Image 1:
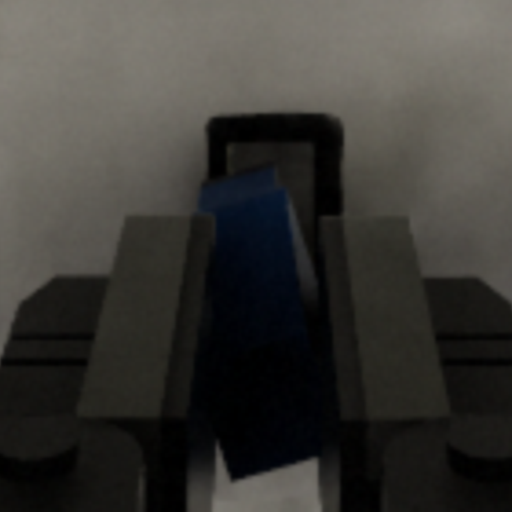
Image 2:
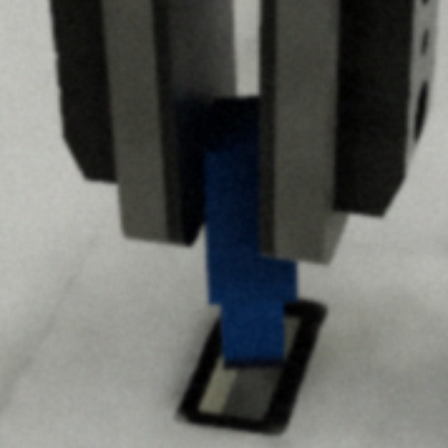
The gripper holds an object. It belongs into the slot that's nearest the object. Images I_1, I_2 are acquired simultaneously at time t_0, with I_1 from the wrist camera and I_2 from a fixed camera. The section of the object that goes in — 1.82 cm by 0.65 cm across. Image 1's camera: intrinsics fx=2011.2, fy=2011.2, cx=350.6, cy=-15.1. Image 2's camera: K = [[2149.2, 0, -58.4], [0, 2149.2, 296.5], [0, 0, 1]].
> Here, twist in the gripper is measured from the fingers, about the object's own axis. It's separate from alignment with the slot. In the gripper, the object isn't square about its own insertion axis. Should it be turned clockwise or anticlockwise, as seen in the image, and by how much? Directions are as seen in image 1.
clockwise, 17.4°
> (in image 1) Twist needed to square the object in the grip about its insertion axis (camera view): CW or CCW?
CW
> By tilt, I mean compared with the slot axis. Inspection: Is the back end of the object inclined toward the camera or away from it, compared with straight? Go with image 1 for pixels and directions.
The back end is inclined 1.6° away from the camera.
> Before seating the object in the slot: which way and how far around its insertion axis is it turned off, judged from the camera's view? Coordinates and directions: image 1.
counterclockwise 16.7°
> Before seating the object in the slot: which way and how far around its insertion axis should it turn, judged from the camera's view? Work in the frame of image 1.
clockwise 16.7°
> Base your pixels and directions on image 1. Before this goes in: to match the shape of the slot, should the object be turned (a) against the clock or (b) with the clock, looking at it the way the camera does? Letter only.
b
